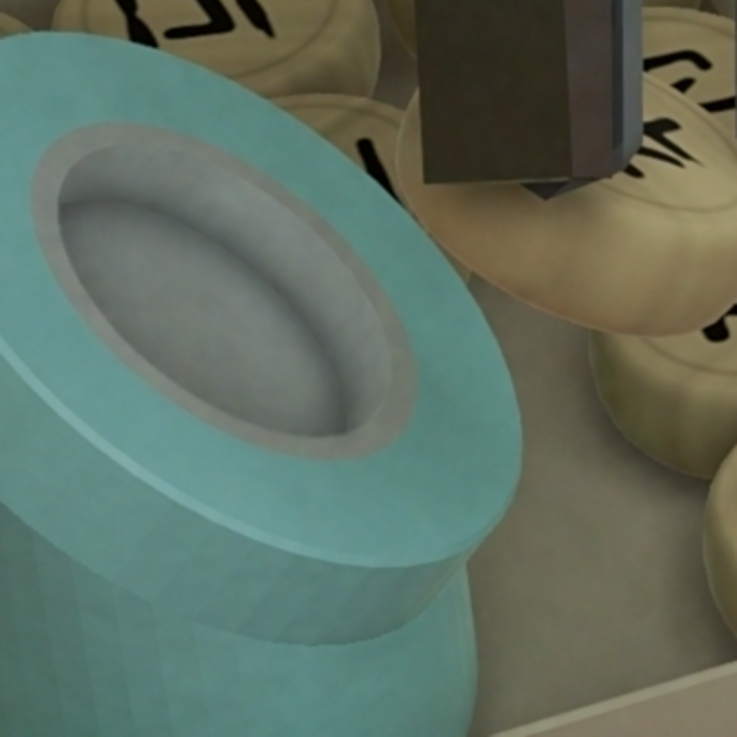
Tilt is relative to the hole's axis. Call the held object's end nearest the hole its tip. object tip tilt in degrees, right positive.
11
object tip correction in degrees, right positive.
-11
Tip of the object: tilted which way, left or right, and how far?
11° to the right
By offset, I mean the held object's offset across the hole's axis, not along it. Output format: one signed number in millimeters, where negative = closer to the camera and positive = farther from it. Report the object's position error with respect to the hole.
-11
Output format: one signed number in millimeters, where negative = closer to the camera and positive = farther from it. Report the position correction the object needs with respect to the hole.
11
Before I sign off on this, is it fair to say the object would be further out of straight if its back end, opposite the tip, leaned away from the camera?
Yes
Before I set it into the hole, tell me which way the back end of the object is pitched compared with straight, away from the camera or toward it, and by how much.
Away from the camera by 6°
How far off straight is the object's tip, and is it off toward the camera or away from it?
6°, toward the camera
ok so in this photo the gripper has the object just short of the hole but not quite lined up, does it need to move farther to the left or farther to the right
farther to the left
